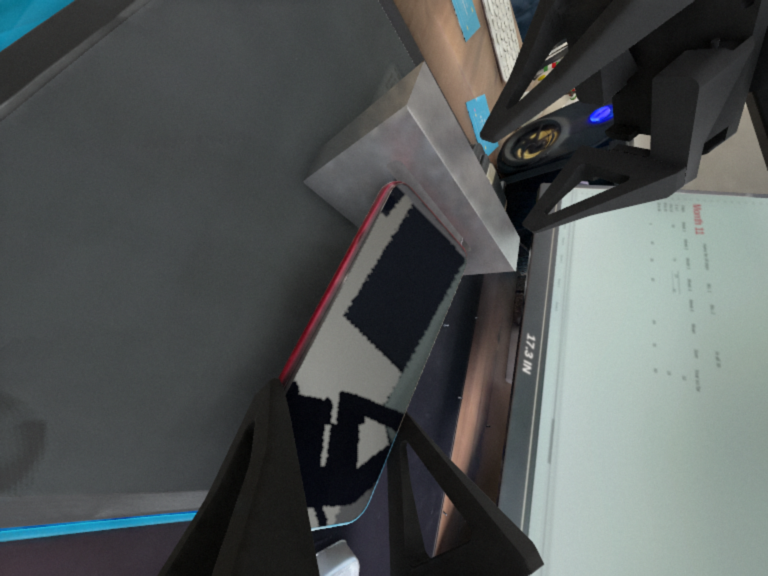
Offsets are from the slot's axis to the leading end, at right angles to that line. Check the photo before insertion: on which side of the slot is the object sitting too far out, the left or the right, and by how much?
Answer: The right, 1 mm
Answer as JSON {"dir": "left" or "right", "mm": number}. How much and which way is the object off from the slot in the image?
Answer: {"dir": "right", "mm": 1}
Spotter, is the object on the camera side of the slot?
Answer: No
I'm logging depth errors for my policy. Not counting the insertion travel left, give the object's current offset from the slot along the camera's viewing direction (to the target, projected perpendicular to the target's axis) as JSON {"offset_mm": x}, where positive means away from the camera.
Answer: {"offset_mm": 2}
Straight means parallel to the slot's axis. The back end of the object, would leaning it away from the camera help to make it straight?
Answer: No
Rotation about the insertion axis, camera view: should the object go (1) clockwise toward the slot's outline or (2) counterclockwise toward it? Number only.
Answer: 1
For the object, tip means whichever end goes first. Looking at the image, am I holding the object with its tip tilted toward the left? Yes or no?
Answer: No
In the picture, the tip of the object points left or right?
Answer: right
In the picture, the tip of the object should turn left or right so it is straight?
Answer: left
